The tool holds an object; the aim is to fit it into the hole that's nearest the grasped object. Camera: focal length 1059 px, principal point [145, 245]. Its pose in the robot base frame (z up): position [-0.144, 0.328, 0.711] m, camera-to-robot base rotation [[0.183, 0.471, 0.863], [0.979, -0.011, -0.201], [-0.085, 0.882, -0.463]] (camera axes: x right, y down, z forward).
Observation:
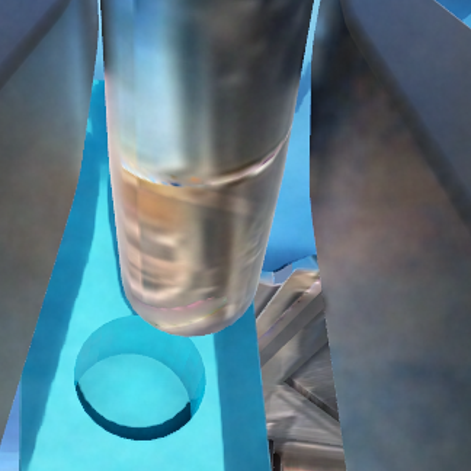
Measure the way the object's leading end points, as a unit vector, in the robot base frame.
[0.98, -0.17, -0.05]
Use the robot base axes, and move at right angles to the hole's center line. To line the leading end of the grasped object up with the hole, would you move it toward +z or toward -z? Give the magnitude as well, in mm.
+z, 2.7 mm
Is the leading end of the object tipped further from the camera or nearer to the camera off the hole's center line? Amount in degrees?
further, 4.2°
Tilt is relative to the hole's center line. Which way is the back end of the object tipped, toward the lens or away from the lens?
Toward the lens
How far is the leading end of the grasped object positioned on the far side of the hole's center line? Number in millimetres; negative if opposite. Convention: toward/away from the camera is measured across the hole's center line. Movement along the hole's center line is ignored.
3.3
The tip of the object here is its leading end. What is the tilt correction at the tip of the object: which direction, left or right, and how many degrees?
Left, 5.5°
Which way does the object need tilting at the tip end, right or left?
Left
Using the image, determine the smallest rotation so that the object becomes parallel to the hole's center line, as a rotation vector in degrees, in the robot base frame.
[-1, -3, -6]
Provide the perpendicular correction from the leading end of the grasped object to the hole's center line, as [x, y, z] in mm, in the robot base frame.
[-0.9, -3.1, 2.7]
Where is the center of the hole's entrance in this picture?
[140, 376]
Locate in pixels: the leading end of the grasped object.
[189, 276]
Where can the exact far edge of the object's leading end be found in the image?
[206, 217]
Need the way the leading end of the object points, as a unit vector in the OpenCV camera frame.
[0.01, 0.42, 0.91]
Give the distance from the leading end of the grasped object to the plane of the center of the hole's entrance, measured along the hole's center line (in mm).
29.9 mm
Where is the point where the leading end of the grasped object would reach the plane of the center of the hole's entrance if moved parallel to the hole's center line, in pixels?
[163, 361]
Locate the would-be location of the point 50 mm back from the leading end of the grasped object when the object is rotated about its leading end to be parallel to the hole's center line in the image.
[269, 22]
